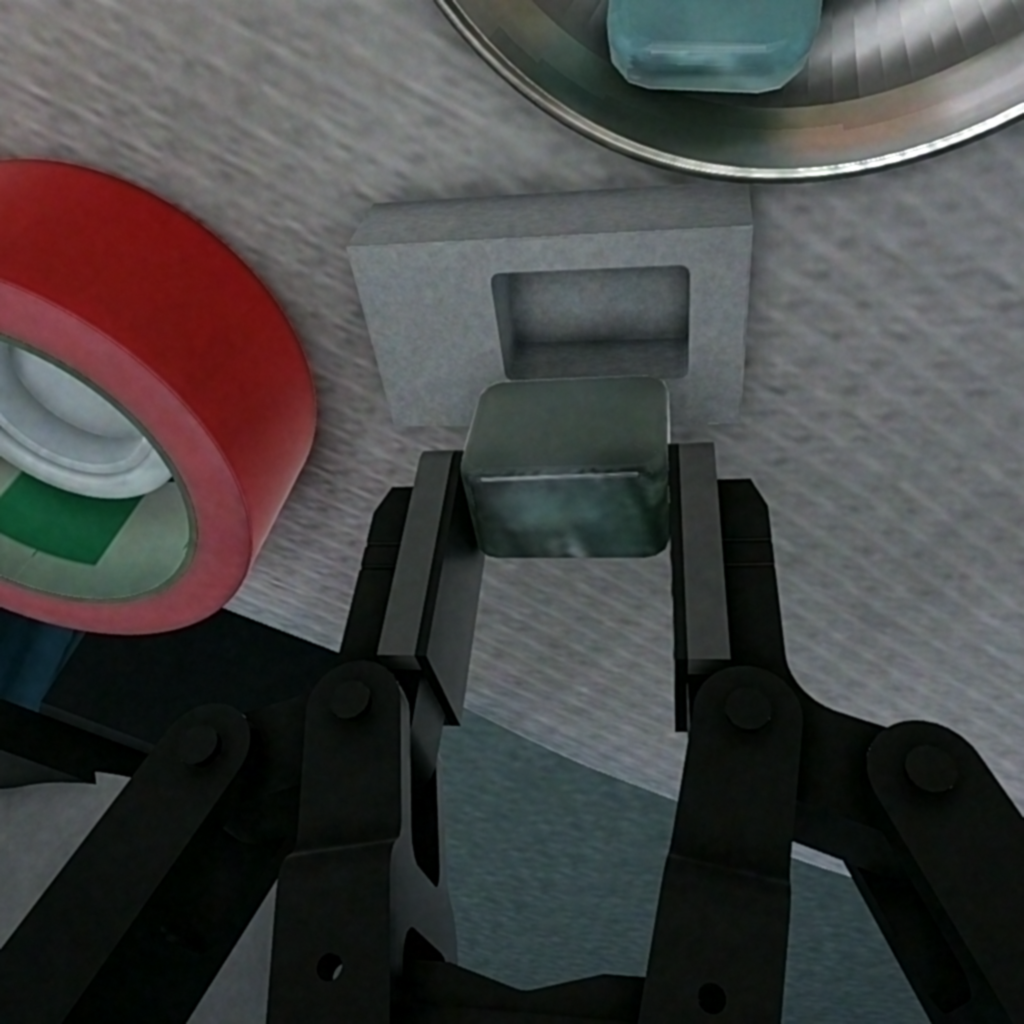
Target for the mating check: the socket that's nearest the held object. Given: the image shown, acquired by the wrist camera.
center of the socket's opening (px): x=591, y=327
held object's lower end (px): x=578, y=419
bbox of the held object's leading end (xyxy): [487, 370, 665, 463]
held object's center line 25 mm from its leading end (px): x=564, y=518
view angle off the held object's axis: 37°
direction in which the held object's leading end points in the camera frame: [0.14, -0.67, 0.73]
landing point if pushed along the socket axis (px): x=591, y=337
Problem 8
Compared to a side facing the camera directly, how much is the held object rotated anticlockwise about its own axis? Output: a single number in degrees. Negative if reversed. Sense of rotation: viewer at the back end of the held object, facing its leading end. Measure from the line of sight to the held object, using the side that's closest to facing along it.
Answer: 12
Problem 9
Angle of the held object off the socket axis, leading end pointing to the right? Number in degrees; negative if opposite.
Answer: -1
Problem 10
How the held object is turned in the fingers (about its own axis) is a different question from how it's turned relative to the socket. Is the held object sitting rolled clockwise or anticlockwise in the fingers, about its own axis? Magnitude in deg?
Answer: anticlockwise, 1°
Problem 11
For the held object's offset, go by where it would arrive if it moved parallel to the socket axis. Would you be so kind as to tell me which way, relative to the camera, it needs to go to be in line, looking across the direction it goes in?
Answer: Toward the camera
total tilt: 1°
